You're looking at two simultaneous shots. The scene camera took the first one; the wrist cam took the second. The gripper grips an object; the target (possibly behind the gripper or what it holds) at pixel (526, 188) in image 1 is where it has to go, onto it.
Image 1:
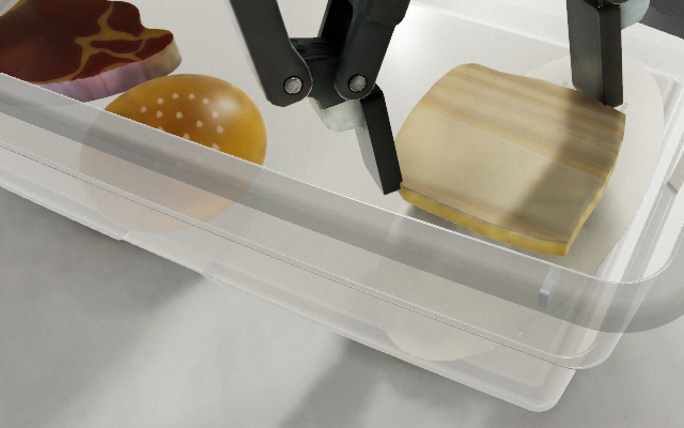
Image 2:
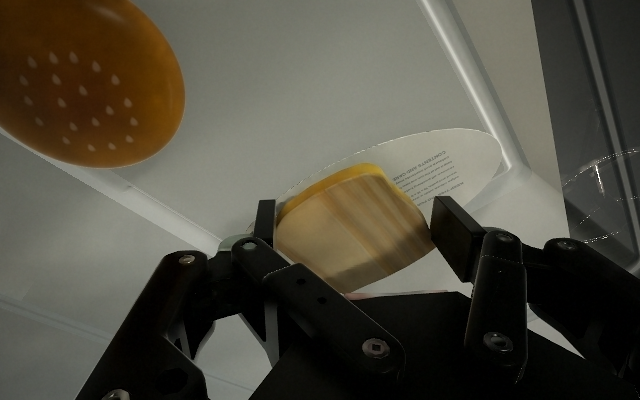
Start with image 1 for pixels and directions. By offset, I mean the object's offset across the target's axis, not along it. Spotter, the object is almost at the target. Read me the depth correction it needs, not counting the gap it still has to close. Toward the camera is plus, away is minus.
+0.9 mm
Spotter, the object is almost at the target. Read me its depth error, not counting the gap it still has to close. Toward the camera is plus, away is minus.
-0.9 mm
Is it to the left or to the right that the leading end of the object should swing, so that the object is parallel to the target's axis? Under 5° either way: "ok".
ok
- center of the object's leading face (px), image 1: (503, 158)
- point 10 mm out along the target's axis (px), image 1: (527, 170)
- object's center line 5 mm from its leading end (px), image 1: (503, 148)
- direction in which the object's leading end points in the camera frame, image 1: [0.13, 0.57, 0.81]
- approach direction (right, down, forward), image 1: [0.13, 0.57, 0.81]
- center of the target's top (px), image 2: (360, 214)
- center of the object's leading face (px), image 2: (352, 229)
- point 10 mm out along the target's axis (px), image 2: (363, 228)
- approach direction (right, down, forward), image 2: [-0.08, -0.66, 0.75]
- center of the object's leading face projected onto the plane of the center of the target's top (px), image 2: (347, 207)
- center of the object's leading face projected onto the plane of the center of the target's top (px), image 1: (502, 185)
